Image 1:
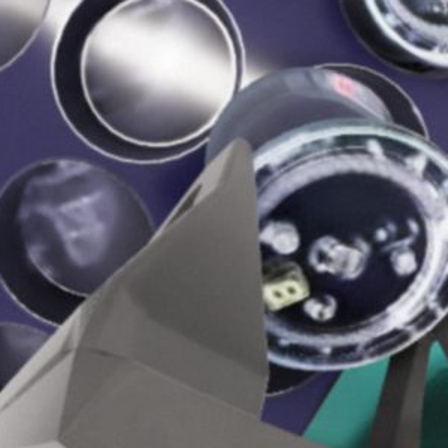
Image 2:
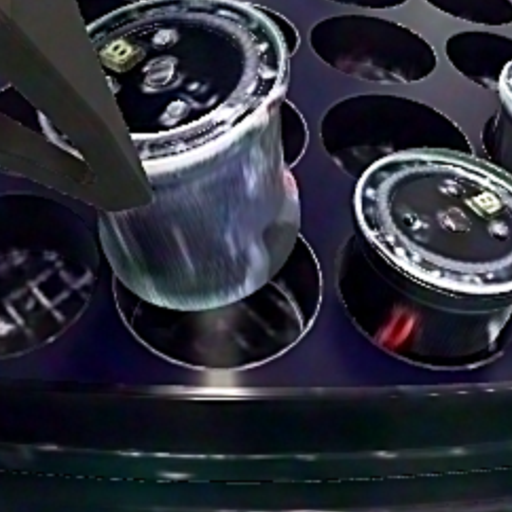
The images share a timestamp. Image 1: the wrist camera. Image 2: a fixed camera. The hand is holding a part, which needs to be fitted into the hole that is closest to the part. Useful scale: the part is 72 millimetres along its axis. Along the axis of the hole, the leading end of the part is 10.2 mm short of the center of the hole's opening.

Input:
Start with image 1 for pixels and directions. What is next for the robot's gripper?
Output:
Swing the part's back end 12° toward the top of the picture, pivoting on its leading end. Move the part 16.5 mm to the right and 1.6 mm toward the bottom of the picture. Then guide it straight in.
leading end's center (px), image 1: [301, 160]
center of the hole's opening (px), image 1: [339, 159]
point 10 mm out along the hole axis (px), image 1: [345, 163]
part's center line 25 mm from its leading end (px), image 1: [313, 187]
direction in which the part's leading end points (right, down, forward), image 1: [-0.16, -0.44, 0.89]
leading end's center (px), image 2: [201, 224]
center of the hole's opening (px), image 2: [216, 277]
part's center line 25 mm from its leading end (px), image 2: [188, 178]
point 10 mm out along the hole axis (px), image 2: [217, 258]
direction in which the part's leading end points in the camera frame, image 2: [-0.08, 0.59, 0.81]
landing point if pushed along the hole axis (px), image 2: [201, 243]
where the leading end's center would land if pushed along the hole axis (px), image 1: [298, 156]
